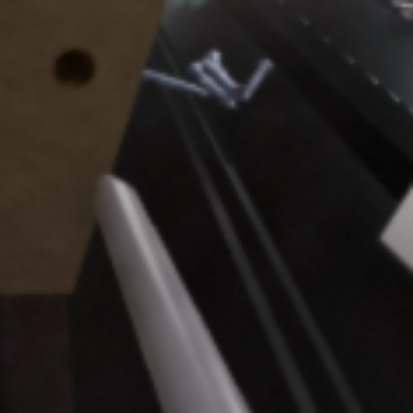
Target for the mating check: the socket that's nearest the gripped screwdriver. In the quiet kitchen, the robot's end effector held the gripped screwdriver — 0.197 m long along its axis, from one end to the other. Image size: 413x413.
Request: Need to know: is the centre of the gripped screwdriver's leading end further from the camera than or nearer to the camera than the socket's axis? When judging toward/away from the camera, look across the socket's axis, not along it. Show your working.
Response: Leading end at (106, 180), socket at (74, 68)
Gap along the axis ≈ 23.4 mm
Pushed straight in, it lands at (73, 94)
Its miss has a component of 23.0 px further from the camera
Scale that way ≈ 5.61 px/mm
Offset = 23.0 / 5.61 = 4.1 mm
Final answer: Further

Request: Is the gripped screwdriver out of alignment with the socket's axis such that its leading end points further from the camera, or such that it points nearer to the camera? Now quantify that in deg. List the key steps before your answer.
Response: If it were straight, the gripped screwdriver would be seen about 40° from end-on
It's seen about 27° from end-on
Its back end leans 40 - 27 = 13° nearer to the camera, so its leading end points further from the camera
Final answer: Further, 13°

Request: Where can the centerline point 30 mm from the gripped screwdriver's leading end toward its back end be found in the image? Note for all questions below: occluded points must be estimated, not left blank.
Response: (174, 344)

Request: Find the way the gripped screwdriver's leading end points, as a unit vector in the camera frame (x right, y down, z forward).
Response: [-0.27, -0.35, 0.89]
